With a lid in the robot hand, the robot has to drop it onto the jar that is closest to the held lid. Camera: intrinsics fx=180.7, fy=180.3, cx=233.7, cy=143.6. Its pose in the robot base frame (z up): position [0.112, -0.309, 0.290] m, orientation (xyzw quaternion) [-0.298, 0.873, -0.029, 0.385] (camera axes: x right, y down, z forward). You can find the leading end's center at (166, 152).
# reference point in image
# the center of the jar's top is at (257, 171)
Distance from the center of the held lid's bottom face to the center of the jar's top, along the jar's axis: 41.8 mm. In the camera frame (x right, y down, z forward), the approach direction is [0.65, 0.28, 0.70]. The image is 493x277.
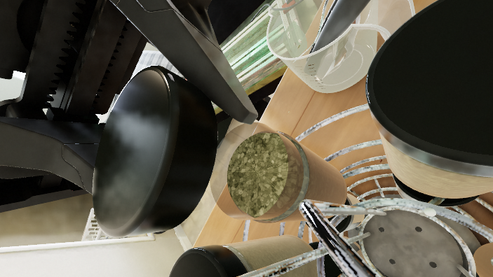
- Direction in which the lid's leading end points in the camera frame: [0.62, 0.22, 0.75]
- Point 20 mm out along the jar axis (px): (227, 162)
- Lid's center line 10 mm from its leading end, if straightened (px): (132, 143)
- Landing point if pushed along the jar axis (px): (247, 174)
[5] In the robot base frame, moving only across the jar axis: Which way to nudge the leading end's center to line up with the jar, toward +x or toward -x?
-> -x
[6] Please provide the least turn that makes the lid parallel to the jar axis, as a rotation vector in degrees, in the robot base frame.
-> [1, 5, 0]
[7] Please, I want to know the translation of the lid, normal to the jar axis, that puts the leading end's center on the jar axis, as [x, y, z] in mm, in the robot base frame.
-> [-3.8, -4.2, 0.0]
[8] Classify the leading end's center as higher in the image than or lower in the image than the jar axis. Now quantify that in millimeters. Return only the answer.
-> Lower, 2.2 mm
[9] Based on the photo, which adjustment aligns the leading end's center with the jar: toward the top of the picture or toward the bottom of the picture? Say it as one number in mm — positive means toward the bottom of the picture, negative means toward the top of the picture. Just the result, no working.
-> -2.2
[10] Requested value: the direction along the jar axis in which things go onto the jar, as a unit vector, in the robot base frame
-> [0.00, 0.00, -1.00]
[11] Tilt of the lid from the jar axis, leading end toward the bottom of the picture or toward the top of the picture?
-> Up
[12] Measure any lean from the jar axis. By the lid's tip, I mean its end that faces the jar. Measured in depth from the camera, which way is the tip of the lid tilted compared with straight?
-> Away from the camera
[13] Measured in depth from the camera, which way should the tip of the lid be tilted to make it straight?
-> Toward the camera
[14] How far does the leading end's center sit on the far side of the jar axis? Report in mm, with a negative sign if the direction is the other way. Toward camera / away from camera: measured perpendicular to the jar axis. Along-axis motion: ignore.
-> 5.2
